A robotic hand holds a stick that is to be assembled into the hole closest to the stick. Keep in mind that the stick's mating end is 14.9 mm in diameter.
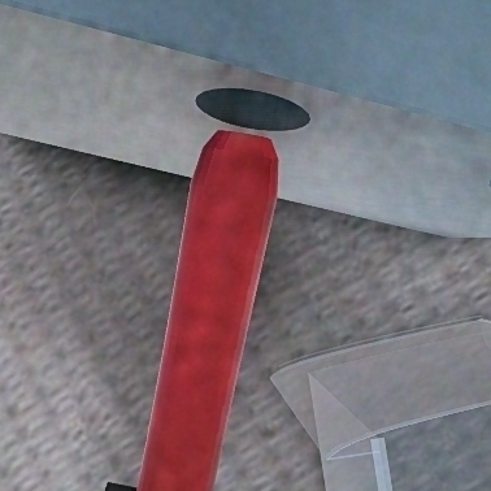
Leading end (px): (244, 134)
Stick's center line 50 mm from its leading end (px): (187, 405)
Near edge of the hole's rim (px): (256, 90)
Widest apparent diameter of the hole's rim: 117 px
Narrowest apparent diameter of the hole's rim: 38 px
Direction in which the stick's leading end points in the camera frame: [0.19, -0.97, -0.17]
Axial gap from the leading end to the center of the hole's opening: 2 mm
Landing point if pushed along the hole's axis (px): (247, 123)
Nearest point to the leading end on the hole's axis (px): (249, 123)
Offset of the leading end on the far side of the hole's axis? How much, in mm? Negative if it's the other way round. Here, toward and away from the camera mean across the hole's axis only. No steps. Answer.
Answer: 6
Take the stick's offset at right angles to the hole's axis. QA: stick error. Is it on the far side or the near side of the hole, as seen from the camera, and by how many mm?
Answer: Far side, 6 mm
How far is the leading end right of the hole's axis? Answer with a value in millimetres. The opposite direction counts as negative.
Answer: 0
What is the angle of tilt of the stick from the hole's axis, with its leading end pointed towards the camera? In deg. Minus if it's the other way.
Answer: 12
